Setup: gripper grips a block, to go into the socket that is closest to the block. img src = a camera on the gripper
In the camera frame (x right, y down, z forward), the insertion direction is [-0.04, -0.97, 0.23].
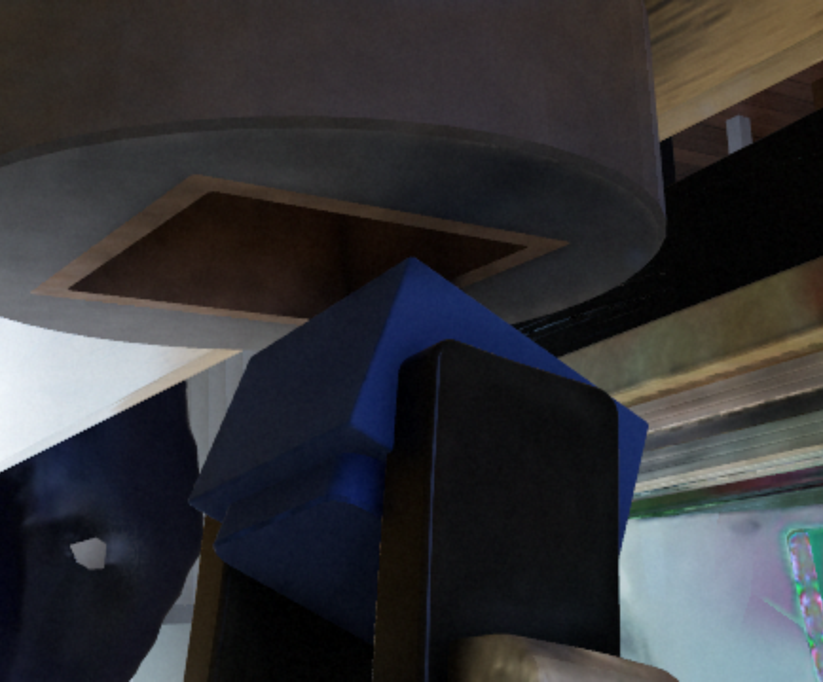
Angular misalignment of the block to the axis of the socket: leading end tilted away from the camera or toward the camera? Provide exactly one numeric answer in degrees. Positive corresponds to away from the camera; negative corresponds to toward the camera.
21
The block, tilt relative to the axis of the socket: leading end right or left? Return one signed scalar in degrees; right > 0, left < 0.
19
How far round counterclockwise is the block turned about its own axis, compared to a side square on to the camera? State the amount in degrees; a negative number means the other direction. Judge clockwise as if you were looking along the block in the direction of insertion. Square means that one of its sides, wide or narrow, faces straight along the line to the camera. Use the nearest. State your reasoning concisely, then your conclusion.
Across its leading end, its midline runs from (323, 309) to (549, 461)
Square to the camera, that would run from (300, 341) to (582, 435)
So it's rolled about 28° clockwise
Final answer: -28
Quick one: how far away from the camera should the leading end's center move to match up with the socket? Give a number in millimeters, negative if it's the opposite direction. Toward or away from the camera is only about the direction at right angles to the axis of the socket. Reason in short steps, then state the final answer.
Leading end at (441, 388), socket at (290, 269)
Gap along the axis ≈ 9.7 mm
Pushed straight in, it lands at (437, 300)
Its miss has a component of 36.2 px away from the camera
Scale that way ≈ 2.61 px/mm
Offset = 36.2 / 2.61 = 13.9 mm
Final answer: -13.9
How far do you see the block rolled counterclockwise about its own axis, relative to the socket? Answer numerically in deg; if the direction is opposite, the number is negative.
0
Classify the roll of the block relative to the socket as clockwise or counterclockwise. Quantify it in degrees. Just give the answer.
0 deg
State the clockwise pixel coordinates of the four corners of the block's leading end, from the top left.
(249, 356), (412, 253), (651, 423), (463, 492)
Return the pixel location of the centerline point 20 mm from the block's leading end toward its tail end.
(386, 553)
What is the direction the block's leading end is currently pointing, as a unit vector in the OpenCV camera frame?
[0.28, -0.79, 0.54]
